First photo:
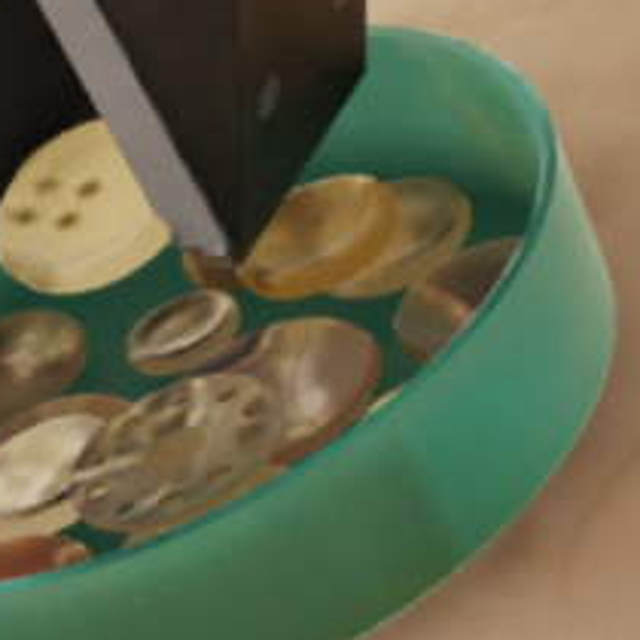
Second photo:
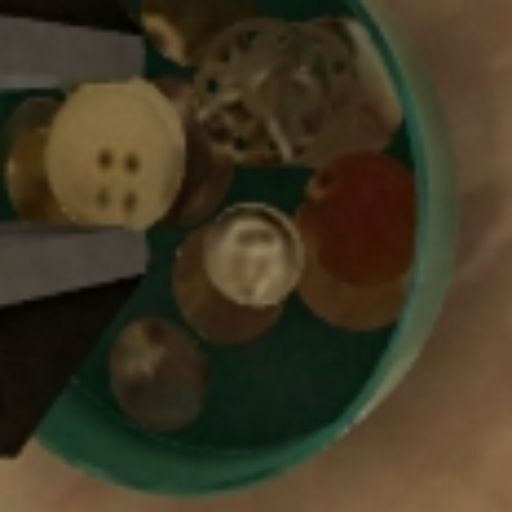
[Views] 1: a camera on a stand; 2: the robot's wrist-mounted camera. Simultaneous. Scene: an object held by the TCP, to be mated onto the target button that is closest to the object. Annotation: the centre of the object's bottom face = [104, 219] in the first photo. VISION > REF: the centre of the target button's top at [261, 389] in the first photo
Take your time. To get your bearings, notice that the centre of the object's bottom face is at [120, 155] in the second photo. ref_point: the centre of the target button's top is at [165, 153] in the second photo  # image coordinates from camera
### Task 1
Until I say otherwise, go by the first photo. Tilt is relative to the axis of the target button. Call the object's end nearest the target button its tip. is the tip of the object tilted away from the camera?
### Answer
yes

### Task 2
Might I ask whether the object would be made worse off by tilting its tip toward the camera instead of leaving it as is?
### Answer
No

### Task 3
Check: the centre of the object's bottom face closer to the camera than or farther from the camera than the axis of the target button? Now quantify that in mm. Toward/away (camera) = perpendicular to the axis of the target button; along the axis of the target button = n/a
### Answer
Closer, 7 mm

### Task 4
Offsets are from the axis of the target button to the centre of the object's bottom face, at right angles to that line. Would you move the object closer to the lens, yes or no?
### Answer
No

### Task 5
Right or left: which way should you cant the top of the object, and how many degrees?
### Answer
Right, 8 degrees

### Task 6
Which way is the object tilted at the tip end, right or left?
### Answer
Right
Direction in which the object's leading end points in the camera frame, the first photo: [0.42, 0.64, 0.64]
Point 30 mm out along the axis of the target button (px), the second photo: [51, 160]
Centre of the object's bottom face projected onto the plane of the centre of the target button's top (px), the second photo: [217, 149]
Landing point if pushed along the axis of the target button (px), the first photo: [219, 452]

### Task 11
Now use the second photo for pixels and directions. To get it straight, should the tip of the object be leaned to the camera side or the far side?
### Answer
Lean it 12° to the camera side.

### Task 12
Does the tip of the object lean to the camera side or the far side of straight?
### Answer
It leans to the far side, by 12°.
